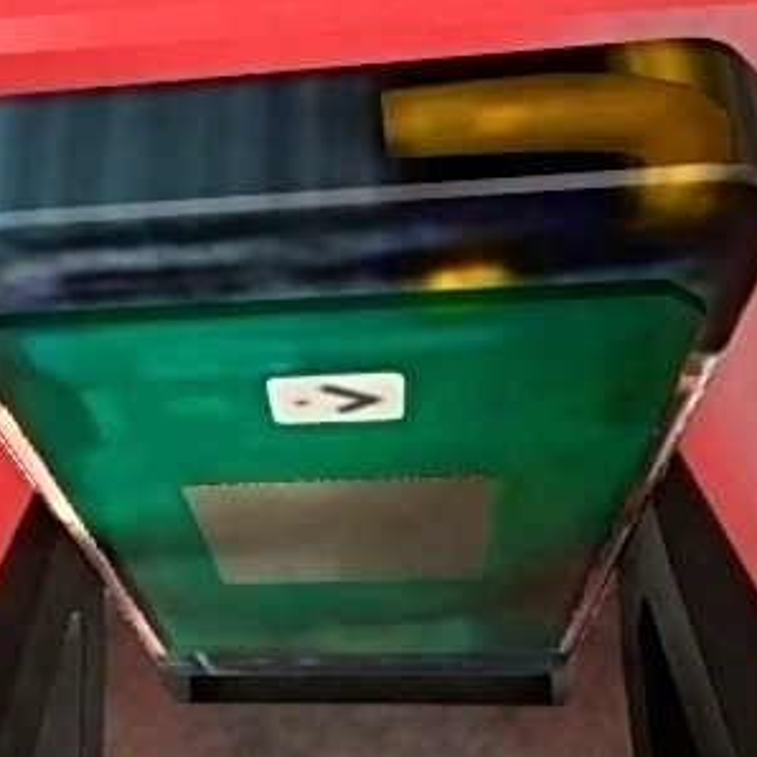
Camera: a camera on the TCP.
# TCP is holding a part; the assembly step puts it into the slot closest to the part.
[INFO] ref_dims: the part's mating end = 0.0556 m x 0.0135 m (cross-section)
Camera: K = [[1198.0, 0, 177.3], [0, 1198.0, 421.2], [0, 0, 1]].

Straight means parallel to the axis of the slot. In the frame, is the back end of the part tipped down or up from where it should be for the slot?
up

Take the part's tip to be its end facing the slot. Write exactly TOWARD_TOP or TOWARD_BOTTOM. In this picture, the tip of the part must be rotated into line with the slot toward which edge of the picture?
TOWARD_TOP
